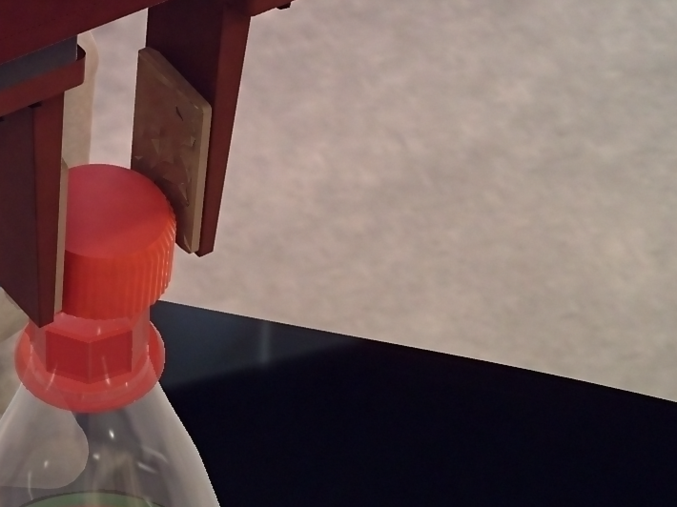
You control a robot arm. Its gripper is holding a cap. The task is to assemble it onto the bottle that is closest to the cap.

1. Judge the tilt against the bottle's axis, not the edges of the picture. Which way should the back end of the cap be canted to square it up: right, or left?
It should be canted left.
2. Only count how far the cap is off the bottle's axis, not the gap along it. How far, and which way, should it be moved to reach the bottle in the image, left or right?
1.9 mm left
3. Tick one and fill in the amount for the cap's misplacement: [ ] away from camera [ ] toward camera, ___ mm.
Toward camera, 2.4 mm
